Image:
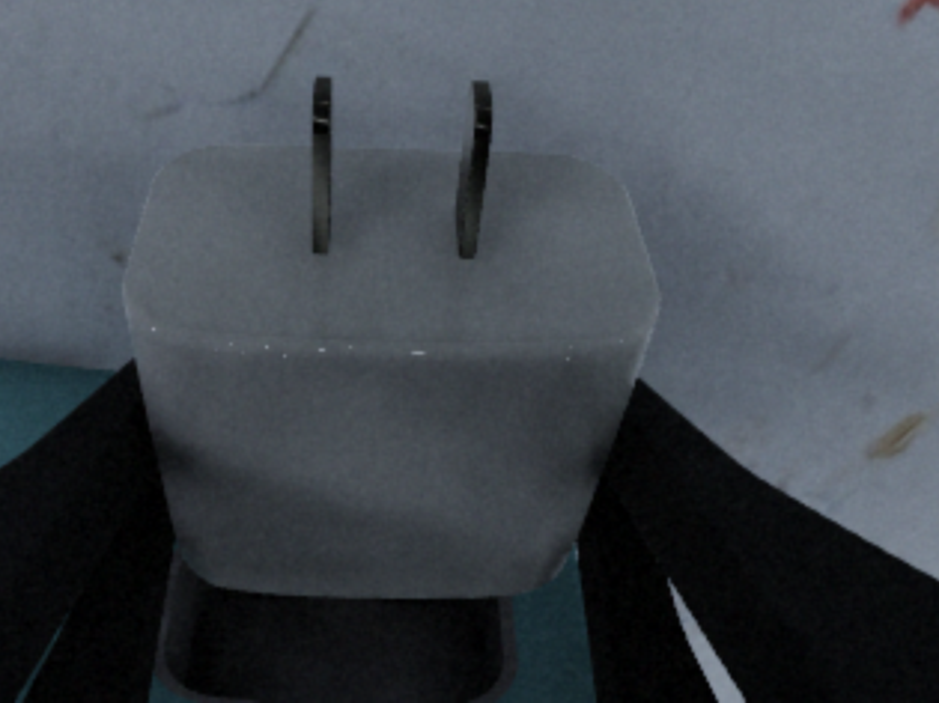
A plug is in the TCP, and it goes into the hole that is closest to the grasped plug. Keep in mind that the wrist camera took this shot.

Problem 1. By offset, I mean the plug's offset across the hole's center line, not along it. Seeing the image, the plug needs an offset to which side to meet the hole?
The left
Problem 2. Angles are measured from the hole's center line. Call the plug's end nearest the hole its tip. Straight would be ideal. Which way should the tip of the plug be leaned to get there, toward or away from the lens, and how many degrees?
Toward the lens, 4°
